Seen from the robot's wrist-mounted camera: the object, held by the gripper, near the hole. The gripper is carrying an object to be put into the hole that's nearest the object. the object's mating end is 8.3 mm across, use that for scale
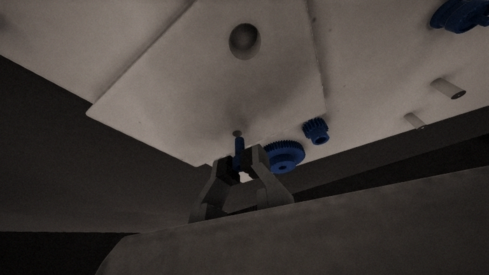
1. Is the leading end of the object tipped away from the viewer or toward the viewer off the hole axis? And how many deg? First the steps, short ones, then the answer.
Leading end at [239, 139]
20 mm back along its center line: [240, 158]
If it were straight, that would be at [241, 159]
The difference has a component of 1.0 px toward the viewer
At about 0.64 px/mm, that's 1.0 / 0.64 = 1.6 mm
Its rear end leans asin(1.6 / 20) = 5° that way, so its leading end points away from the viewer
Final answer: 5 degrees away
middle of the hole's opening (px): [237, 133]
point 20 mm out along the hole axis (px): [238, 152]
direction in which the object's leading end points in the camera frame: [-0.07, -0.73, 0.68]
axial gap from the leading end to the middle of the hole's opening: 6.8 mm
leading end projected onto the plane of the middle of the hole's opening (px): [239, 133]
